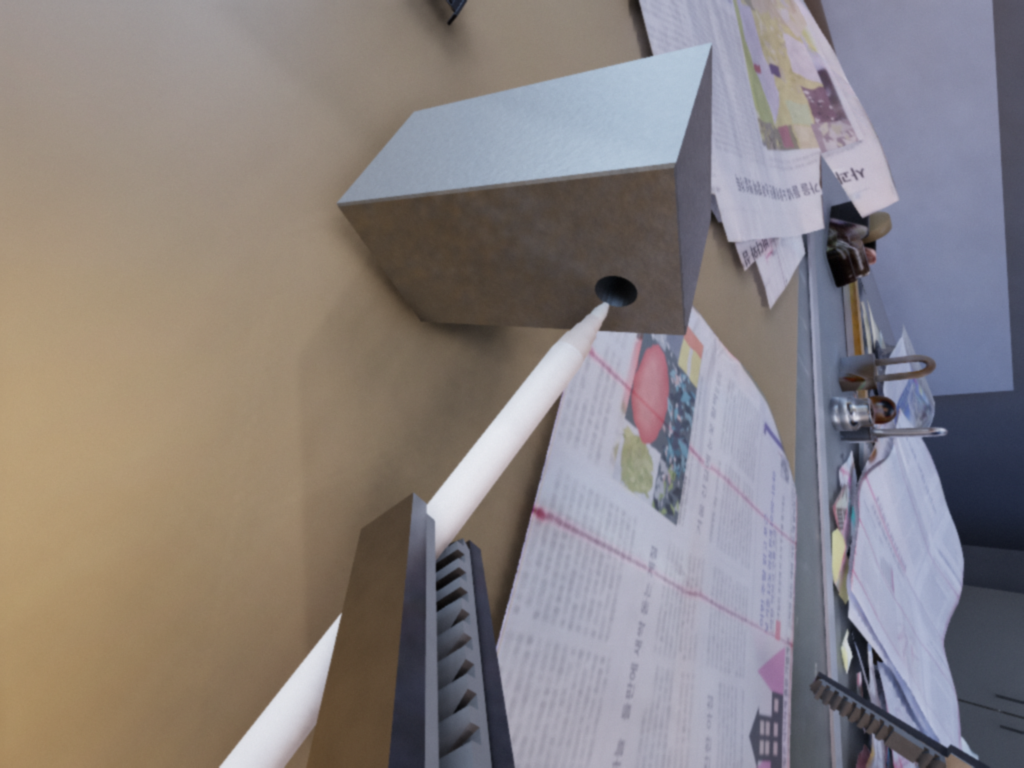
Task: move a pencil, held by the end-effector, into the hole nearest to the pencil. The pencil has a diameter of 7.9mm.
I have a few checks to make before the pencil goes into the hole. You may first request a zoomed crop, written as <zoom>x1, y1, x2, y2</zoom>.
<zoom>500, 230, 710, 440</zoom>
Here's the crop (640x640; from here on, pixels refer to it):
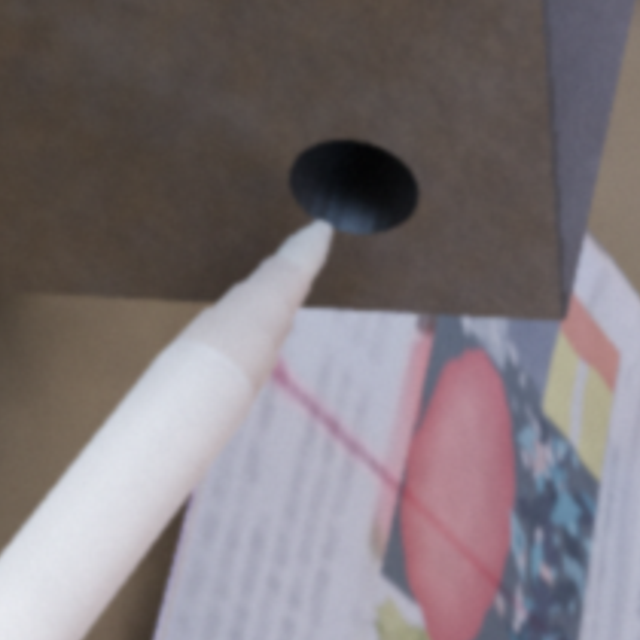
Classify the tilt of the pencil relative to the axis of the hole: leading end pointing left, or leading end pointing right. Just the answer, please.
right
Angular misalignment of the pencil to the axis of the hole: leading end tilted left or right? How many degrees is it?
right, 15 degrees
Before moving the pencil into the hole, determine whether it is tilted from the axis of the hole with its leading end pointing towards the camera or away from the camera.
towards
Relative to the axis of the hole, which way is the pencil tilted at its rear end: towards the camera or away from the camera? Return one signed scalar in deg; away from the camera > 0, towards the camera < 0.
4
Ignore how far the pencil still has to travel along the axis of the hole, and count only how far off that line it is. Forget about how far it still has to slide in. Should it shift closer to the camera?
Yes
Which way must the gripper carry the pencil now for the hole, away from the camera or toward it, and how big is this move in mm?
Toward the camera, 2.7 mm.
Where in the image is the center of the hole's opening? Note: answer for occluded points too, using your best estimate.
(352, 188)
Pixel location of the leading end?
(326, 225)
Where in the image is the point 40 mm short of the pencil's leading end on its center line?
(31, 610)
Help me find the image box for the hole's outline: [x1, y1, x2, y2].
[288, 139, 419, 233]
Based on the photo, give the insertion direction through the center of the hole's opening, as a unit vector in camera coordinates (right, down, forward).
[0.35, -0.81, 0.46]
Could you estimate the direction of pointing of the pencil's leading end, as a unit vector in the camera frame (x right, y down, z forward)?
[0.58, -0.73, 0.36]
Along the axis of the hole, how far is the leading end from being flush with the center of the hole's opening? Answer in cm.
0.19 cm
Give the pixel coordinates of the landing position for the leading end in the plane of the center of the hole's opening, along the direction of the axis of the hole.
(332, 207)
